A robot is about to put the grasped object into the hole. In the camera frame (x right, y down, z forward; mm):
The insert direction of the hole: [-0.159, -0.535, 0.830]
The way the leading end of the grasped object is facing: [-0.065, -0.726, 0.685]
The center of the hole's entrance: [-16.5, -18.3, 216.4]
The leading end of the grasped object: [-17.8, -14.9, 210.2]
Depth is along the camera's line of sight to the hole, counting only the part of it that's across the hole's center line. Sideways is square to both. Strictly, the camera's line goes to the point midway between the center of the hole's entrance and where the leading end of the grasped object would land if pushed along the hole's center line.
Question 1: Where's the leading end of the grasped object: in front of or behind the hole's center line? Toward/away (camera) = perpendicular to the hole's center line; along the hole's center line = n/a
in front

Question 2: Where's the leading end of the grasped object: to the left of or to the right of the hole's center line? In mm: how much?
2.4 mm left

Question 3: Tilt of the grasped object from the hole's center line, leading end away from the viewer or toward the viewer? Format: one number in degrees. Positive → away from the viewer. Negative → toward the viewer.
-13

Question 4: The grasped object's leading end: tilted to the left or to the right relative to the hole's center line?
right
